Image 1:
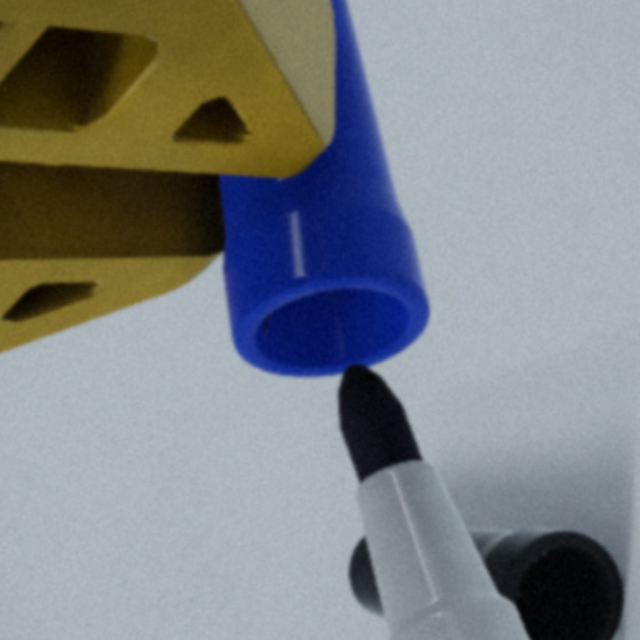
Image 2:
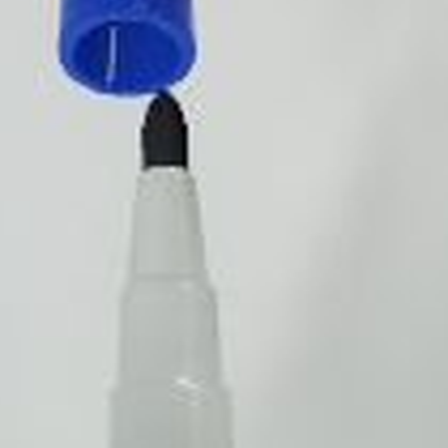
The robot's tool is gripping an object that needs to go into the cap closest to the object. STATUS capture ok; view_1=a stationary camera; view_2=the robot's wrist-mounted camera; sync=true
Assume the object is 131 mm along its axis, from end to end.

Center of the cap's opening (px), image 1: [332, 329]
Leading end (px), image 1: [352, 366]
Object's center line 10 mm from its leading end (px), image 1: [401, 497]
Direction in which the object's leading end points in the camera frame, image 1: [-0.34, -0.88, 0.34]
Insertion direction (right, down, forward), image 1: [-0.18, -0.87, 0.46]
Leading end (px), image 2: [164, 91]
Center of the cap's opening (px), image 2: [127, 57]
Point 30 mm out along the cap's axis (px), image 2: [128, 336]
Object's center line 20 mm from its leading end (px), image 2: [167, 293]
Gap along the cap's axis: 5.2 mm
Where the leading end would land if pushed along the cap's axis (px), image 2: [163, 46]
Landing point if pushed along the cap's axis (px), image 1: [340, 300]
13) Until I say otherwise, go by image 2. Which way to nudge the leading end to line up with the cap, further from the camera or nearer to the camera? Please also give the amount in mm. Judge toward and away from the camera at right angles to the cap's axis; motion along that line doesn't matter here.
1.6 mm further
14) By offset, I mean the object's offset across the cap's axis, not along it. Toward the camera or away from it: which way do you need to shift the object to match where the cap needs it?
Away
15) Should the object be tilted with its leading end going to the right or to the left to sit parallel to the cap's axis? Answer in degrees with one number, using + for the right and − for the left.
0
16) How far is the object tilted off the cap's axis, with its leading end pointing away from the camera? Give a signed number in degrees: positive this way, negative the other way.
-12
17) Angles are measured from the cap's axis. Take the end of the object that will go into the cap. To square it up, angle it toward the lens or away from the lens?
Away from the lens
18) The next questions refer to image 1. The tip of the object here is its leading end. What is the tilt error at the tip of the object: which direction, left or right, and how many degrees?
Left, 9°
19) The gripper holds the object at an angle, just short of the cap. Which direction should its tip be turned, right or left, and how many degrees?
Right, 9 degrees
